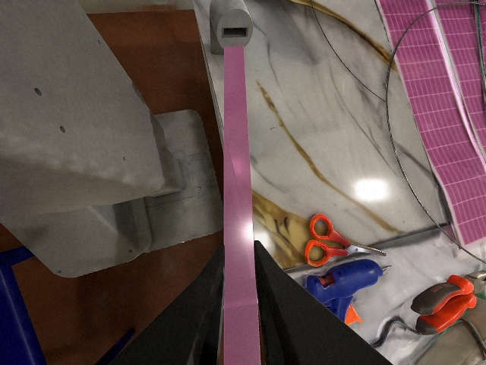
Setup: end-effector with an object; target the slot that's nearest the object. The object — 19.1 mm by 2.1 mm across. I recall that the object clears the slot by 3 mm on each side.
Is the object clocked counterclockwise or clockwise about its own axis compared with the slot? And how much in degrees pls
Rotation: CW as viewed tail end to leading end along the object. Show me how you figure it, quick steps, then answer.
Across its leading end, its midline runs from [224, 47] to [243, 46]
Matched to the slot, that would run from [223, 45] to [243, 48]
So it's rolled about 8° counterclockwise
Final answer: counterclockwise, 8°

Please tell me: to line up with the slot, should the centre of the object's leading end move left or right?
right

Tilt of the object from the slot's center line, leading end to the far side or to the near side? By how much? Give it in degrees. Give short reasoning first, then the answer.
Leading end at [233, 46]
50 mm back along its center line: [234, 85]
If it were straight, that would be at [247, 84]
The difference has a component of 4.3 px to the near side
At about 0.92 px/mm, that's 4.3 / 0.92 = 4.7 mm
Its tail end leans asin(4.7 / 50) = 5° that way, so its leading end points to the far side
Final answer: far side, 5°

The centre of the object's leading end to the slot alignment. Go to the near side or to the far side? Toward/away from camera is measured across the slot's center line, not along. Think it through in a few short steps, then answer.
Leading end at [233, 46], slot at [235, 32]
Gap along the axis ≈ 31.7 mm
Pushed straight in, it lands at [226, 26]
Its miss has a component of 10.1 px to the near side
Scale that way ≈ 1.05 px/mm
Offset = 10.1 / 1.05 = 9.6 mm
Final answer: far side

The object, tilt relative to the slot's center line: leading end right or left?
right

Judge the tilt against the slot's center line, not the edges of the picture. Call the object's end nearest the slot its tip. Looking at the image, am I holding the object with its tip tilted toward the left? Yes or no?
No

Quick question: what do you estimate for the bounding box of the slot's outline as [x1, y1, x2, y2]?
[223, 27, 246, 37]

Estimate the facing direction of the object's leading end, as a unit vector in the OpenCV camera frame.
[-0.04, -0.94, 0.34]
